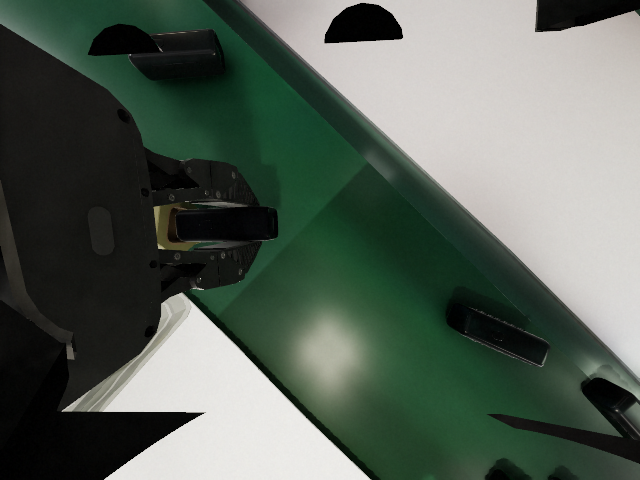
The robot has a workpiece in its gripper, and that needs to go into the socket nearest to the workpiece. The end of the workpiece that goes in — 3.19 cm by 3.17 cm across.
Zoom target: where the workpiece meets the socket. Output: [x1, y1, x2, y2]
[150, 160, 320, 330]
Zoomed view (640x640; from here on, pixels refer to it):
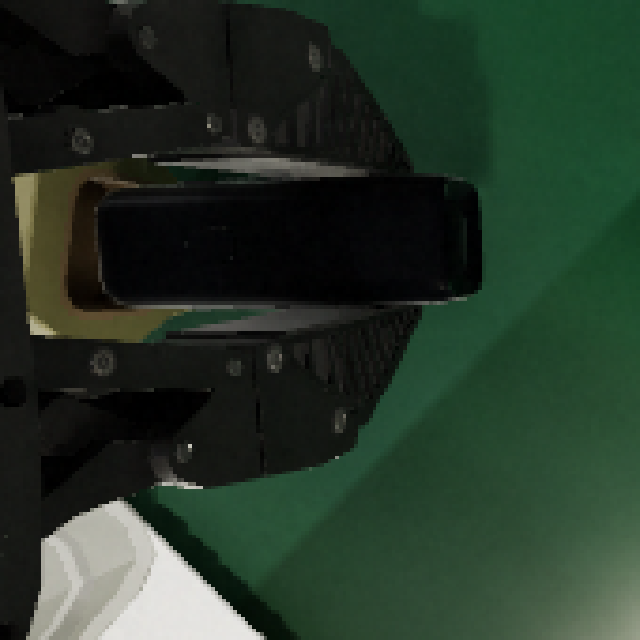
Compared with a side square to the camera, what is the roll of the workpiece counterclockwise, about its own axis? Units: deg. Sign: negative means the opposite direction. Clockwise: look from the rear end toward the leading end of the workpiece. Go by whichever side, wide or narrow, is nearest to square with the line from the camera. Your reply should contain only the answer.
-1
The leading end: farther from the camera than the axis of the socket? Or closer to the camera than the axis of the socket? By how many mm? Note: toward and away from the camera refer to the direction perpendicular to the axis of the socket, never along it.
0 mm
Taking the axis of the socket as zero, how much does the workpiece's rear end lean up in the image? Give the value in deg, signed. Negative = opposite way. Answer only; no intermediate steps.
7
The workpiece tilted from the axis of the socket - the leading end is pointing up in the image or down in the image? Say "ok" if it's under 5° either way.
down
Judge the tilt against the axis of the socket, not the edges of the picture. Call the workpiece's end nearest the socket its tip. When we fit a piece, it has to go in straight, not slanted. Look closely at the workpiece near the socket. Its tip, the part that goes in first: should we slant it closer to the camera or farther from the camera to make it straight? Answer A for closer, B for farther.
A
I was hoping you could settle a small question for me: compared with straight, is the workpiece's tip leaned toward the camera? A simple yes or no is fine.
No
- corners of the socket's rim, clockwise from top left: [78, 170], [169, 192], [156, 310], [61, 311]
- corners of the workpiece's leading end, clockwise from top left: [87, 193], [175, 199], [183, 294], [96, 303]
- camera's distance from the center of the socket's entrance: 24.7 cm
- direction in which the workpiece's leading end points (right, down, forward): [-0.98, 0.01, 0.18]
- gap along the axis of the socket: 5 mm
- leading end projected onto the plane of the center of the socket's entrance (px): [120, 245]
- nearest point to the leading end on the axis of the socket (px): [138, 248]
